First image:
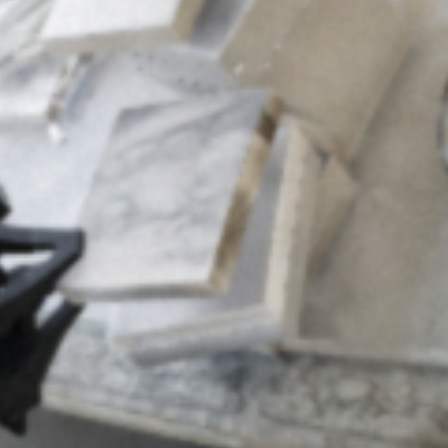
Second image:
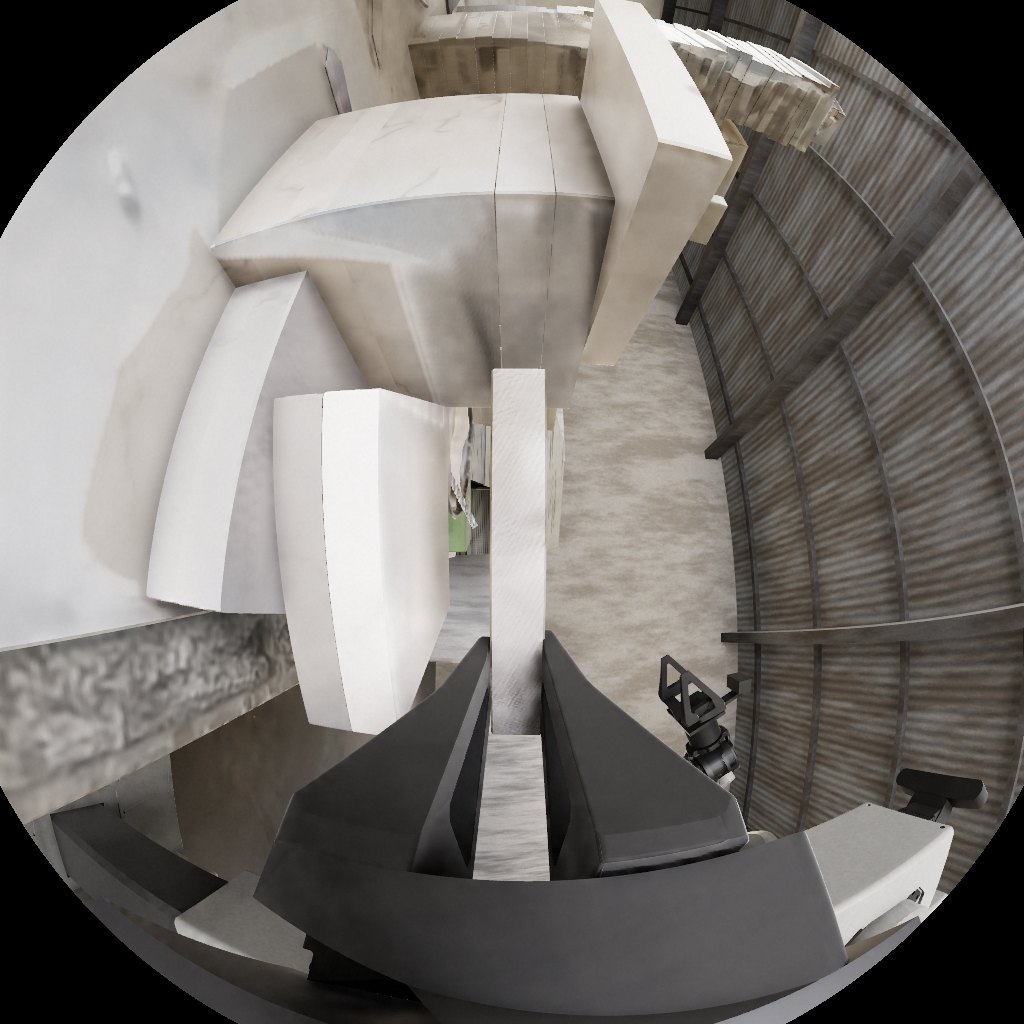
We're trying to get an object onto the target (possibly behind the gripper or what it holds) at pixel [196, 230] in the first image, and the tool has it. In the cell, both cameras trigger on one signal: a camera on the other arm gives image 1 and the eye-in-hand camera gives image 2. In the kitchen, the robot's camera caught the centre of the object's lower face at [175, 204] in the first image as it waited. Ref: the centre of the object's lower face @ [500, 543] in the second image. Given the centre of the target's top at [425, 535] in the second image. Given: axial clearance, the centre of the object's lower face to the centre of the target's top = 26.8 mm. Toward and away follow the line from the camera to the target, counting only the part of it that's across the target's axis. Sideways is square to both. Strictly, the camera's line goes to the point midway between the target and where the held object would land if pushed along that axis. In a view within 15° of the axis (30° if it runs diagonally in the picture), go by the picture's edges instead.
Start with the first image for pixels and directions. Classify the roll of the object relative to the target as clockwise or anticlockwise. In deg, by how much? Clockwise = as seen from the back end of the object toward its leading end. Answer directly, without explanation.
10 degrees clockwise
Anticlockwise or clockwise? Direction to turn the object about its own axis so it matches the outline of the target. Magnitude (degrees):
10 degrees anticlockwise
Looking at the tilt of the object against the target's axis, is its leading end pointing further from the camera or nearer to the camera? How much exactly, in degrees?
1 degree nearer
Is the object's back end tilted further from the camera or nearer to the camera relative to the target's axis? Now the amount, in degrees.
1 degree further
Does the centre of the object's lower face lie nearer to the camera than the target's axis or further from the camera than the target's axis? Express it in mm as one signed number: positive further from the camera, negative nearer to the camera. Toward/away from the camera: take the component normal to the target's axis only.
-8.1
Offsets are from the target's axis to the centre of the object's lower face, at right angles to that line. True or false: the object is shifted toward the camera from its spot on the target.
True
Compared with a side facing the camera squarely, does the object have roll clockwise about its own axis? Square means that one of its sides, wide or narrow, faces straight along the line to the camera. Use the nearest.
No
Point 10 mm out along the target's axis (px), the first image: [184, 219]
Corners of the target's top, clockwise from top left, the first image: [138, 167], [293, 123], [267, 303], [104, 340]
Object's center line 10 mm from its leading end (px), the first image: [163, 192]
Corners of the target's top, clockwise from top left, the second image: [373, 376], [448, 407], [451, 604], [400, 739]
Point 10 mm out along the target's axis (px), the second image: [452, 536]
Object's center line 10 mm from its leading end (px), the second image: [527, 543]
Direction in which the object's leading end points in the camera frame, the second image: [-1.00, -0.01, 0.02]
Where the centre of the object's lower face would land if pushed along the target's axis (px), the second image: [430, 541]
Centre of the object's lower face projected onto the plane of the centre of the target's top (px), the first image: [206, 235]
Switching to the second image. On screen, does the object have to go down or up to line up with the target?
Up
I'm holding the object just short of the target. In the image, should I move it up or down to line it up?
up
